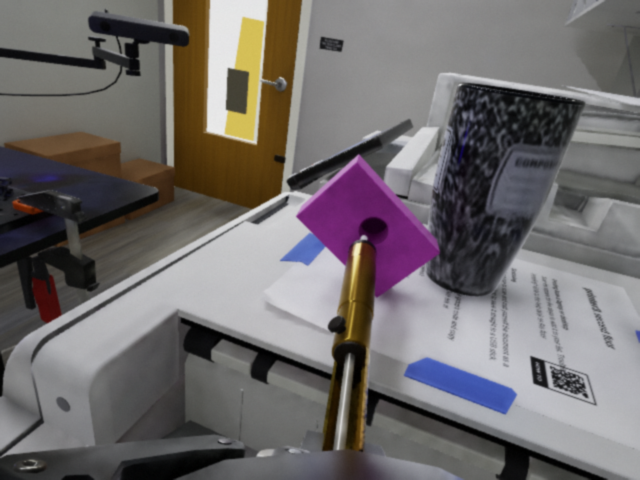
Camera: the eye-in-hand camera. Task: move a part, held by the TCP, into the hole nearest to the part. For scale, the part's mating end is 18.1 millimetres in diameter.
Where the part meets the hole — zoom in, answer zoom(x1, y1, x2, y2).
zoom(310, 180, 410, 280)
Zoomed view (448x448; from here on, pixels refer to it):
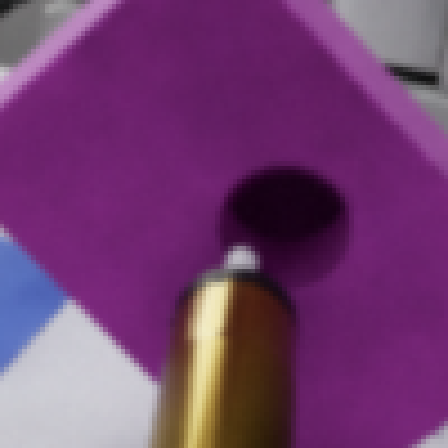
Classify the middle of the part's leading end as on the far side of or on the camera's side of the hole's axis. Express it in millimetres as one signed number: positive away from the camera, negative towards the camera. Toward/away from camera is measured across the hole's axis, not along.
6.1
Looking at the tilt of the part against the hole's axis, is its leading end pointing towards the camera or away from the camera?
towards
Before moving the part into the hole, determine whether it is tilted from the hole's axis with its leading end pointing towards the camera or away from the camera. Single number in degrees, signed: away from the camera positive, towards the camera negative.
-3
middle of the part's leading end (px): (242,260)
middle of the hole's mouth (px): (283,228)
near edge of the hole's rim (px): (289,166)
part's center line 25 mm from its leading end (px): (233,335)
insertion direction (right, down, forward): [0.14, -0.41, 0.90]
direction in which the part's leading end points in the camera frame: [0.15, -0.45, 0.88]
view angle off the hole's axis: 23 degrees
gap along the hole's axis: 0.4 mm
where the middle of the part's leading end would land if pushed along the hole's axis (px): (242,259)
